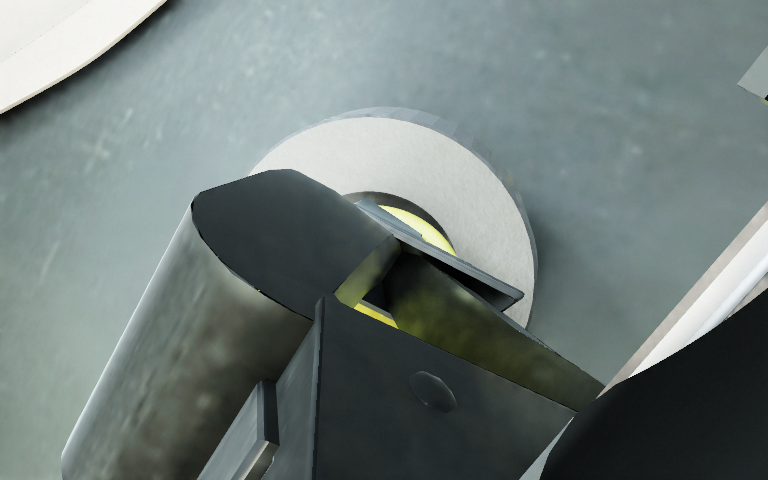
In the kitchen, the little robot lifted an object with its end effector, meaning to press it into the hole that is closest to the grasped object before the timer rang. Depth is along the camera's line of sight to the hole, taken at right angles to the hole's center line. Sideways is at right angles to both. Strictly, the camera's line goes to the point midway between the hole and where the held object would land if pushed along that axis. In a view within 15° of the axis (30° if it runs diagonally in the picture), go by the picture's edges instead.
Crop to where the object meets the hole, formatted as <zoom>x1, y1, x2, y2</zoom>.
<zoom>170, 40, 540, 410</zoom>
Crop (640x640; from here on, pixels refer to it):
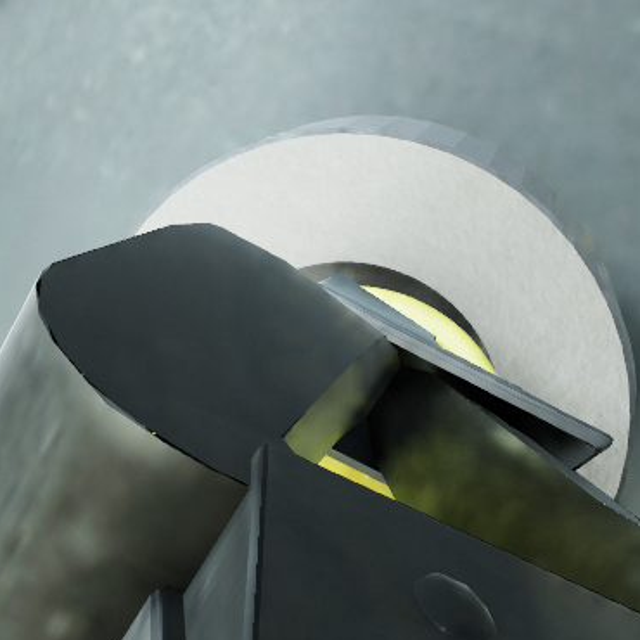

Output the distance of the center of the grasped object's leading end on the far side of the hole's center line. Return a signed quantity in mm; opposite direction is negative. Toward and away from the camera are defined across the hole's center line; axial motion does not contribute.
-1.7

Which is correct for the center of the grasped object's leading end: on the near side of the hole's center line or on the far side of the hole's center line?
near side

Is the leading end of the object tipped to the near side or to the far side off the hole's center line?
near side

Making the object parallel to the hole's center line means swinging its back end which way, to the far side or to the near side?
near side

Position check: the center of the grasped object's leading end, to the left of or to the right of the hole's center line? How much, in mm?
right, 2.4 mm

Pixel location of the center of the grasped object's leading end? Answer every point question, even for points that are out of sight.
(361, 433)

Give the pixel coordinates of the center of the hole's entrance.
(348, 413)

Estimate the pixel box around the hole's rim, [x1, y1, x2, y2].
[199, 262, 501, 555]

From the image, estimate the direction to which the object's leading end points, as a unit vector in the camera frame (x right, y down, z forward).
[0.21, -0.28, 0.94]

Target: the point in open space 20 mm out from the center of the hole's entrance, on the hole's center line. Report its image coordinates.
(318, 467)

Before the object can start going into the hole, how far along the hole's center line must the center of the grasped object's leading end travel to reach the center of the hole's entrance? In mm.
9.2 mm

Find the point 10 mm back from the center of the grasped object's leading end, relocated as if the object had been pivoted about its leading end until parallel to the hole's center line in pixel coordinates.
(347, 462)

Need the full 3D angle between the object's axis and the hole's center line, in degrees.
5 degrees
